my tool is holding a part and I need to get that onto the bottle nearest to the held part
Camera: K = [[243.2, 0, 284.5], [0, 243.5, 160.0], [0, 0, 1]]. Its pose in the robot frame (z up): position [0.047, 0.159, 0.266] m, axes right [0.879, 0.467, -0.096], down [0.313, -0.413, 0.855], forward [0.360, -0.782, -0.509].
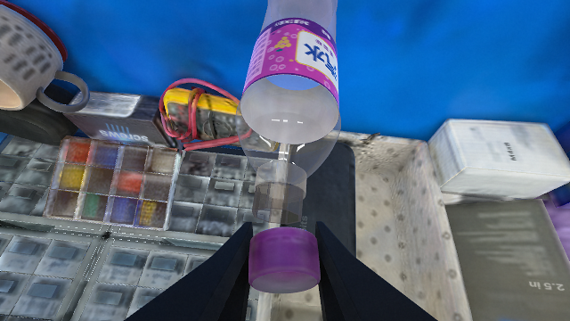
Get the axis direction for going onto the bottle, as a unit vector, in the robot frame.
[0.00, 0.00, -1.00]

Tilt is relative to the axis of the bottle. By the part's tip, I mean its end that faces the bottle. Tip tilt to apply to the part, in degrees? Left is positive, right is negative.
-6.7°

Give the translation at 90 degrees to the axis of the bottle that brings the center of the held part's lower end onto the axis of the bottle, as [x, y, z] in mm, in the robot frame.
[-3.9, -1.8, 0.0]

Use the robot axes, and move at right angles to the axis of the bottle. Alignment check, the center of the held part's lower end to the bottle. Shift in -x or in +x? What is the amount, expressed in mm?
-x, 3.9 mm

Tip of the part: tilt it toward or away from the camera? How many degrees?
Toward, 13.5°

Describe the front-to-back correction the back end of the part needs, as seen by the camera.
Leaning away from the camera

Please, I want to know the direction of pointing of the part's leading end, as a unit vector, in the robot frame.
[-0.01, -0.26, -0.97]
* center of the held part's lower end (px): (283, 243)
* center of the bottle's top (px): (277, 216)
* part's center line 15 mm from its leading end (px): (284, 278)
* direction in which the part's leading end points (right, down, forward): [-0.03, -0.72, 0.69]
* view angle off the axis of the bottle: 72.5°
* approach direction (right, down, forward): [0.10, -0.86, 0.51]
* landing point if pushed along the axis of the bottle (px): (286, 217)
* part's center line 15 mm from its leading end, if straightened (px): (279, 280)
